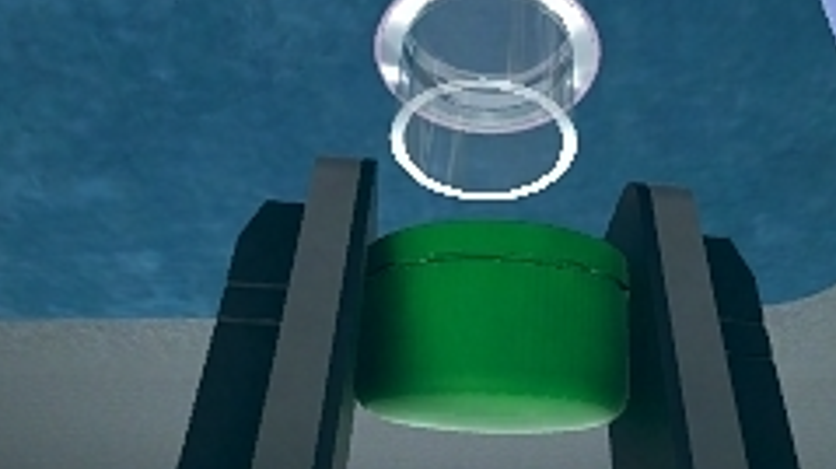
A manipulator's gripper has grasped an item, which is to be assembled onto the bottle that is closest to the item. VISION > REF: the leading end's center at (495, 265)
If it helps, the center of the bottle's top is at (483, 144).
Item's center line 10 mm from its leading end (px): (492, 351)
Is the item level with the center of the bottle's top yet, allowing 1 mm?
No
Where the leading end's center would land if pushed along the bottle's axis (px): (498, 137)
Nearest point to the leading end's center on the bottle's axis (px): (477, 271)
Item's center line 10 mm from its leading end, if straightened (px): (492, 343)
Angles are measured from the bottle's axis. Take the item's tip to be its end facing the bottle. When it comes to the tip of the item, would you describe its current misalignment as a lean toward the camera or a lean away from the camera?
Toward
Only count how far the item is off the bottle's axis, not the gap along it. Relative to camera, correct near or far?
Far
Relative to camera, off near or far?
Near
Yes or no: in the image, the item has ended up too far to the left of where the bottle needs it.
No
